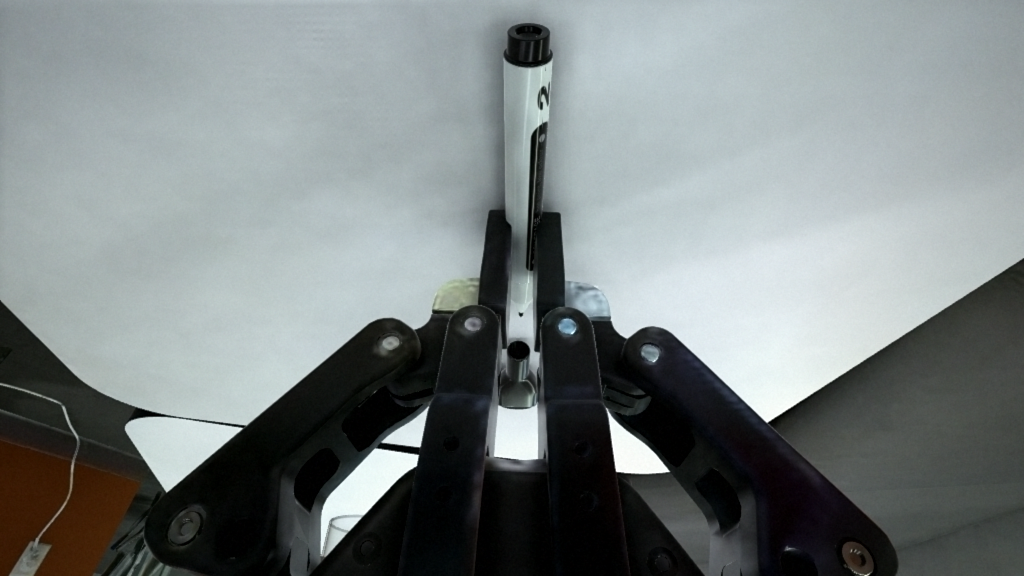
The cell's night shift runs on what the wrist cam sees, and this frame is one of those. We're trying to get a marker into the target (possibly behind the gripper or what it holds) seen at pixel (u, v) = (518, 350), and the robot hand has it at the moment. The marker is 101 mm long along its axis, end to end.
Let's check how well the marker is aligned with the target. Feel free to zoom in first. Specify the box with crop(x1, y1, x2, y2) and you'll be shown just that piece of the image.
crop(430, 260, 590, 420)
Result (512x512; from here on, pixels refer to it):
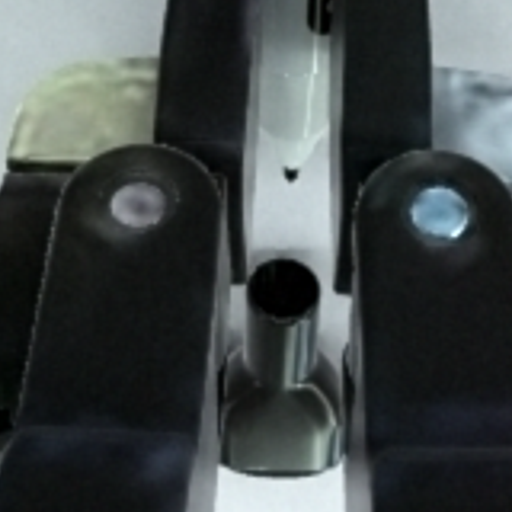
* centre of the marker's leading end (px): (290, 184)
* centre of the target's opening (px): (283, 288)
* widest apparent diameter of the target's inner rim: 66 px
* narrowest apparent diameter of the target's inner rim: 56 px
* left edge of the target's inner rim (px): (250, 286)
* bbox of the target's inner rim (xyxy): [250, 260, 316, 316]
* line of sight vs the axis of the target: 33 degrees
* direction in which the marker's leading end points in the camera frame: [0.00, 0.64, 0.77]
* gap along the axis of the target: 25 mm
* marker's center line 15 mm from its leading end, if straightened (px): (294, 102)
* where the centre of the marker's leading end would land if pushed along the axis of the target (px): (285, 300)
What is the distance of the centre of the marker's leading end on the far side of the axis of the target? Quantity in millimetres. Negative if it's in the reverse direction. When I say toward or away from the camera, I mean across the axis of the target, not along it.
-2
